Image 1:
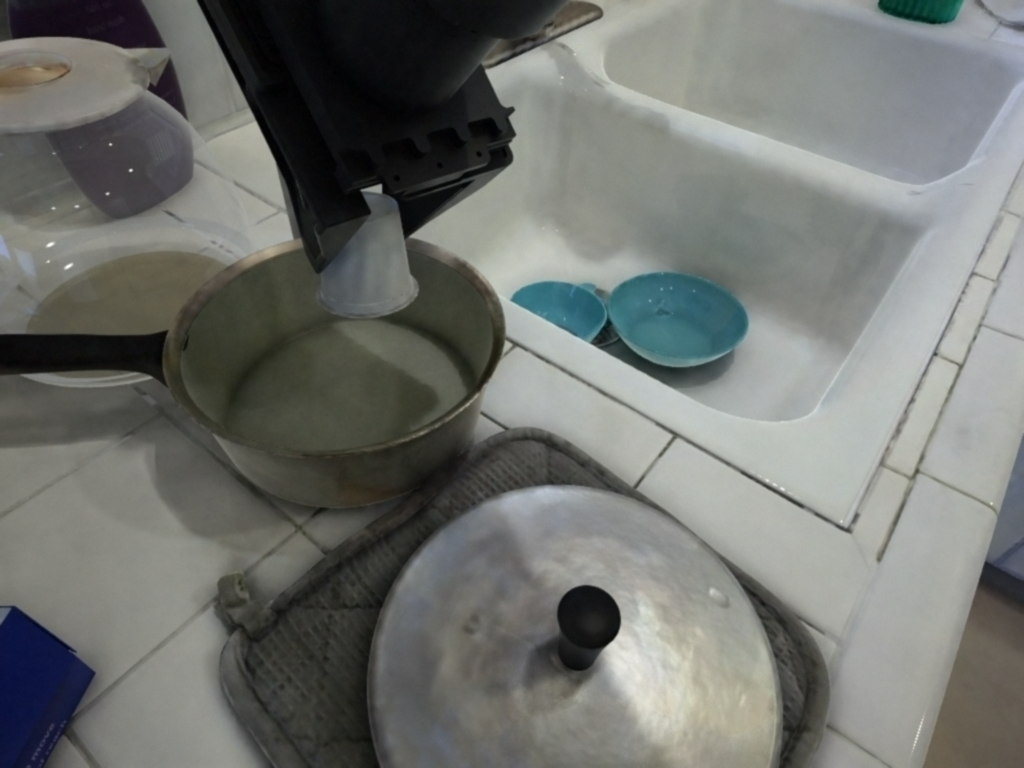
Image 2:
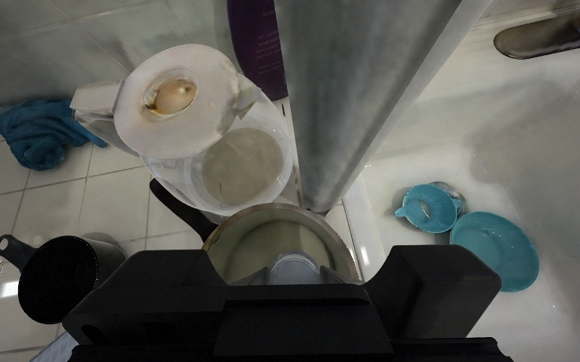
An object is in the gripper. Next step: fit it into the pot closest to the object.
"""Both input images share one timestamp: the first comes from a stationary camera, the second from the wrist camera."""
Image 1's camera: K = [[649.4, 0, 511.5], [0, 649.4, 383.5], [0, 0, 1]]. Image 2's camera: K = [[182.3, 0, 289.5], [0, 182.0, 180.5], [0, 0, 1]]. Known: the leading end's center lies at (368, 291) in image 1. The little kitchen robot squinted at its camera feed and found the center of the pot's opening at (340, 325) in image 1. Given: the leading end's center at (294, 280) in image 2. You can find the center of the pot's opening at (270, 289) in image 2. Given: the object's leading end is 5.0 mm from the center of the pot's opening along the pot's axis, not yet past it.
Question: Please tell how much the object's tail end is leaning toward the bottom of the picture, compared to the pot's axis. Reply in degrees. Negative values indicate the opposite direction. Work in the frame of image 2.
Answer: -7

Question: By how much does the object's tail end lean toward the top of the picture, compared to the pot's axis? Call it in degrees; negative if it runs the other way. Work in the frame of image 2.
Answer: 7

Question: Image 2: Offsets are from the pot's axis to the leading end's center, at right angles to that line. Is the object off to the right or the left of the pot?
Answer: It's off to the right.

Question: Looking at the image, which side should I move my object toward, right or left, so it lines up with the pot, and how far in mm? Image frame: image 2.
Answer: Left, 22.5 mm

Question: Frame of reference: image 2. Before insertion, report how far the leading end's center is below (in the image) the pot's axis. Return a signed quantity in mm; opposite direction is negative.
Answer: -8.7

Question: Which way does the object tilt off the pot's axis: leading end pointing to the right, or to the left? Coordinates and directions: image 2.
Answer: Left

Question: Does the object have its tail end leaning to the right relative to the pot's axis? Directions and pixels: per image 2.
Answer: Yes
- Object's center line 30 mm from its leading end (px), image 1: (360, 237)
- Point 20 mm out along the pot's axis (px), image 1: (334, 294)
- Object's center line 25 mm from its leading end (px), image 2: (294, 284)
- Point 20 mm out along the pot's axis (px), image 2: (265, 296)
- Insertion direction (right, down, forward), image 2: [0.10, 0.29, 0.95]
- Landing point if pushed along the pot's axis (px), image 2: (294, 279)
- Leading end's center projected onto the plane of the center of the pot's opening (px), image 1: (369, 298)

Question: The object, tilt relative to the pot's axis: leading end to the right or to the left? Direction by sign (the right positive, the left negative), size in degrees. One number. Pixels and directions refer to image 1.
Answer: -1
